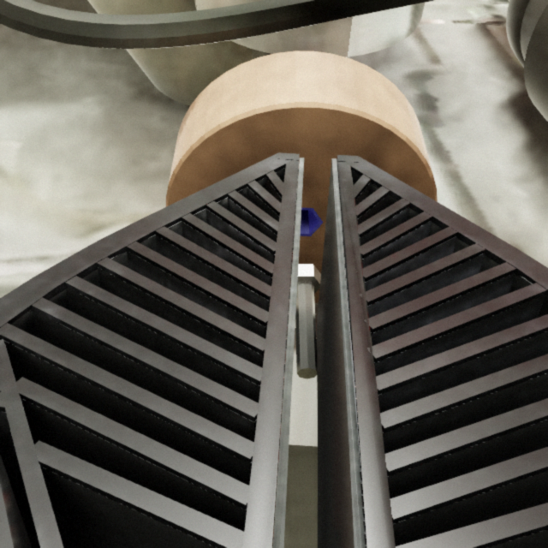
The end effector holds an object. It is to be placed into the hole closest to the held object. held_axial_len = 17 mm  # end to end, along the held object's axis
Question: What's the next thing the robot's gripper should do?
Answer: It's lined up and straight, so guide it straight in.
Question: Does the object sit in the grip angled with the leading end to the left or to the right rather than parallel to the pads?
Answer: Left
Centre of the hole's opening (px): (300, 222)
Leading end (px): (303, 273)
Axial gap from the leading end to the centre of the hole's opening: 11 mm
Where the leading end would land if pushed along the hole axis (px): (301, 222)
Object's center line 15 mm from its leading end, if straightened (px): (306, 359)
